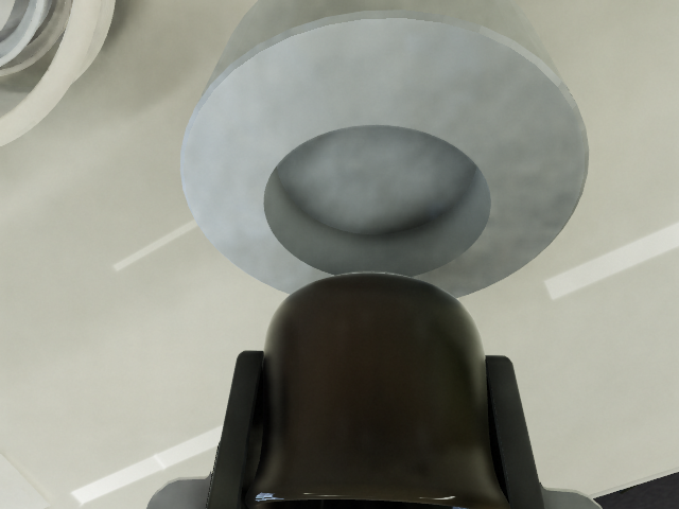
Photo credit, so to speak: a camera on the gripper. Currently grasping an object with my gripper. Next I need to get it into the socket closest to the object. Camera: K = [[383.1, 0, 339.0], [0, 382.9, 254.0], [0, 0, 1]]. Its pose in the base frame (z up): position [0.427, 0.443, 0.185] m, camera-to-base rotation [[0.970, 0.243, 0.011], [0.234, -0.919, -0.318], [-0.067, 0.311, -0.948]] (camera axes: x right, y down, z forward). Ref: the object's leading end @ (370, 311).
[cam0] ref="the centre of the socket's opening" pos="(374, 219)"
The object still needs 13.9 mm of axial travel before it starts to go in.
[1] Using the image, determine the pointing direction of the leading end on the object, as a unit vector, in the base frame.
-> [-0.14, 0.54, -0.83]
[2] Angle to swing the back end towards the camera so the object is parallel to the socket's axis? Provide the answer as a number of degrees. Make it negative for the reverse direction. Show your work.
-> Leading end at (370, 311)
30 mm back along its center line: (371, 424)
If it were straight, that would be at (369, 424)
The difference has a component of 0.6 px closer to the camera
At about 1.07 px/mm, that's 0.6 / 1.07 = 0.6 mm
Its back end leans asin(0.6 / 30) = 1° that way, so its leading end points farther from the camera
Final answer: -1
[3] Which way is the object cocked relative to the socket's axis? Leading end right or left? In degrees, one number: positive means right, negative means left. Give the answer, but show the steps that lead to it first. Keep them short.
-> Leading end at (370, 311)
30 mm back along its center line: (371, 424)
If it were straight, that would be at (369, 424)
The difference has a component of 1.9 px right
At about 4.3 px/mm, that's 1.9 / 4.3 = 0.4 mm
Its back end leans asin(0.4 / 30) = 1° that way, so its leading end points left
Final answer: -1
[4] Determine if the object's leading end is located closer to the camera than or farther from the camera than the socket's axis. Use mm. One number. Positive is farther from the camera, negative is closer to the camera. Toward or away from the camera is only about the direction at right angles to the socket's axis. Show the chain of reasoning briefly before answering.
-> Leading end at (370, 311), socket at (374, 219)
Gap along the axis ≈ 13.9 mm
Pushed straight in, it lands at (371, 270)
Its miss has a component of 50.6 px farther from the camera
Scale that way ≈ 2.21 px/mm
Offset = 50.6 / 2.21 = 22.9 mm
Final answer: 22.9
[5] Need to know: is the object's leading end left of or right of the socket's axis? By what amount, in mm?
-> Left, 0.9 mm
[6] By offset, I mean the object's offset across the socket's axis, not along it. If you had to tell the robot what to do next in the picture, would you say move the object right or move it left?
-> I'd say move it right.
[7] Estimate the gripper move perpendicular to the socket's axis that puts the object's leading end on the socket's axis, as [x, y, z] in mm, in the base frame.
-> [-4.1, 18.3, 13.0]
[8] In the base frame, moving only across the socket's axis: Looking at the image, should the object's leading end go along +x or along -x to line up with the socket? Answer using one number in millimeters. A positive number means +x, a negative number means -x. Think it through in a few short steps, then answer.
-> Move right ≈ 0.9 mm, along [0.97, 0.26, 0.02]
Move farther from the camera ≈ -22.8 mm, along [0.22, -0.79, -0.57]
x: 0.9 × 0.97 + -22.8 × 0.22 = -4.1 mm
Final answer: -4.1
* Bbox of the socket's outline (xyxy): [264, 125, 490, 280]
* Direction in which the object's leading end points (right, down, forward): [0.04, -0.79, 0.62]
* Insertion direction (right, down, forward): [0.06, -0.80, 0.60]
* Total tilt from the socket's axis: 1°
